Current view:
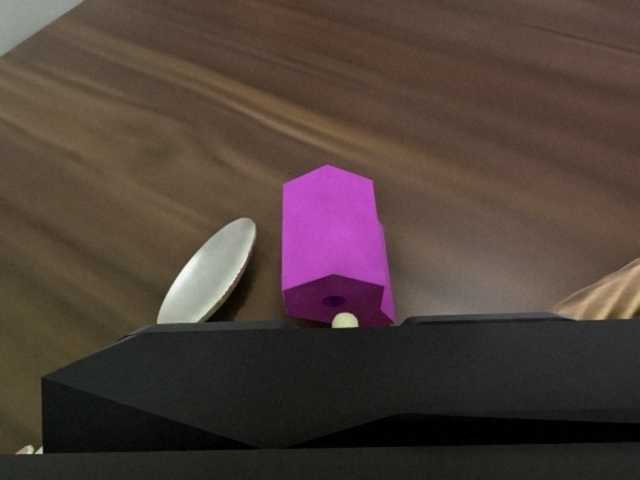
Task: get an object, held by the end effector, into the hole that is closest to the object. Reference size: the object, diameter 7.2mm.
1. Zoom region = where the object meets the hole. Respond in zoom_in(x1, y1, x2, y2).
zoom_in(290, 250, 390, 350)
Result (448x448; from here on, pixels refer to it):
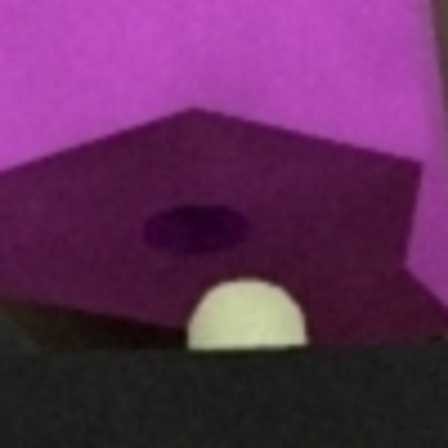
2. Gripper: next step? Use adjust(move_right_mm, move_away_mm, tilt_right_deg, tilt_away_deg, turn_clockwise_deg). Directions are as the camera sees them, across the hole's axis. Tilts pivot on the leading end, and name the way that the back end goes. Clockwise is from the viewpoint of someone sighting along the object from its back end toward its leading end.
adjust(-3.1, 8.7, 1, 7, 0)
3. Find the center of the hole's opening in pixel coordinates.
(196, 230)
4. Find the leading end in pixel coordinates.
(245, 296)
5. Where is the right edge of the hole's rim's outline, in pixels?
(253, 227)
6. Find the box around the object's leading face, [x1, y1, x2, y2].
[193, 268, 298, 323]
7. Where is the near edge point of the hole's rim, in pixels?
(194, 204)
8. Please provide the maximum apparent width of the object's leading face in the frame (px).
105 px
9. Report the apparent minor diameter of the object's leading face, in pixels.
54 px
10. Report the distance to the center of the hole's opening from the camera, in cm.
14.8 cm
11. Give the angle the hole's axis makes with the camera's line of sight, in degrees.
64°
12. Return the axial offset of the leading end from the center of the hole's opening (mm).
9.2 mm
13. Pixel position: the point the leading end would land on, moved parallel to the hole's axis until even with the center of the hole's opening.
(237, 170)
